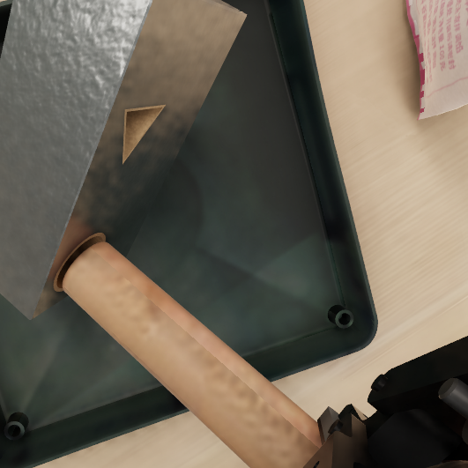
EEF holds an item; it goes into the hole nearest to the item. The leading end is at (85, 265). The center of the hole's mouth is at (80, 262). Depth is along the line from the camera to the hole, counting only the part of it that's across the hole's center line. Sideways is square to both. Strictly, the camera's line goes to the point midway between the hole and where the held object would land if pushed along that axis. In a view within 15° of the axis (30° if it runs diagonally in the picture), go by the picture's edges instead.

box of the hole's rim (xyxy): [56, 236, 102, 288]
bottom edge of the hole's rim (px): (58, 287)
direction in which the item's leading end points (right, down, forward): [-0.75, -0.59, 0.30]
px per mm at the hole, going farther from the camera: 0.8
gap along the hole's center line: 4 mm
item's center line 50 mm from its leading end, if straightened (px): (173, 338)
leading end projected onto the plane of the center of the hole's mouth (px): (79, 261)
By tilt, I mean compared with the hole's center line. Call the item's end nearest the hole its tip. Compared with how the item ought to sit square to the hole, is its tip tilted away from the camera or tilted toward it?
Away from the camera
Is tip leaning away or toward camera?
away
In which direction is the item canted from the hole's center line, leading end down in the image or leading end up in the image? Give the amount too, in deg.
up, 2 degrees
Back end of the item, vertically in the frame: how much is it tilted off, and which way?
2°, down
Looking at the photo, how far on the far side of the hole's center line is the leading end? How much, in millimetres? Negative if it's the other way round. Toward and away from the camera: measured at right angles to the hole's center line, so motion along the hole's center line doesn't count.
-2
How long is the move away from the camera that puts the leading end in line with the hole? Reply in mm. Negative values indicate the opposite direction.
2
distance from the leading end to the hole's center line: 2 mm
